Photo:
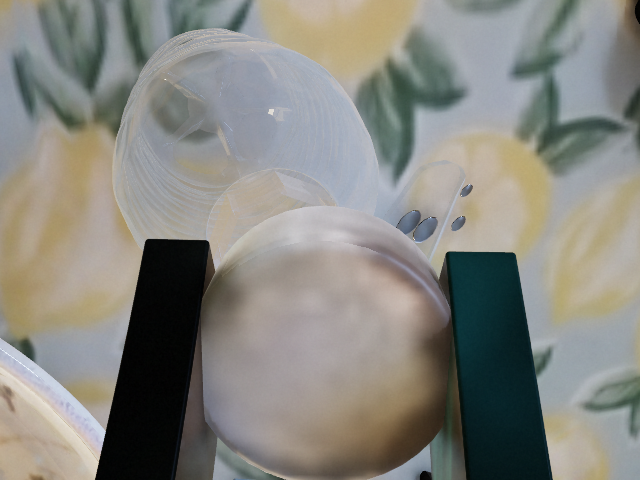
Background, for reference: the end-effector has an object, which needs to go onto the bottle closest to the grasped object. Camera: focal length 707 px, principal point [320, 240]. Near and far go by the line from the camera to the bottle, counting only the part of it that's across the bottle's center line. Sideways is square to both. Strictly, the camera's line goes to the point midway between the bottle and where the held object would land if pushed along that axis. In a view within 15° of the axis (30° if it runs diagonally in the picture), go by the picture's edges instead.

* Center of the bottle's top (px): [285, 256]
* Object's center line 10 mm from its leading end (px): [325, 355]
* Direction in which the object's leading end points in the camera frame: [0.02, -0.30, 0.95]
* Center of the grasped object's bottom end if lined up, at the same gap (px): [326, 341]
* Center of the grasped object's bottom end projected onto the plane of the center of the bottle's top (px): [285, 237]
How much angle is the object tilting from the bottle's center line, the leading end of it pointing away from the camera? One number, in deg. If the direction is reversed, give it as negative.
7
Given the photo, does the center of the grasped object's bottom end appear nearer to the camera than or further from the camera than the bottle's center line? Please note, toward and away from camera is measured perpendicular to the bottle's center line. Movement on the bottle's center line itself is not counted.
Nearer
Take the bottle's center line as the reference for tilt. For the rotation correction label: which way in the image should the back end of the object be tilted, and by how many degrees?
Right, 11°
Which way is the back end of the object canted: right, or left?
It's canted left.
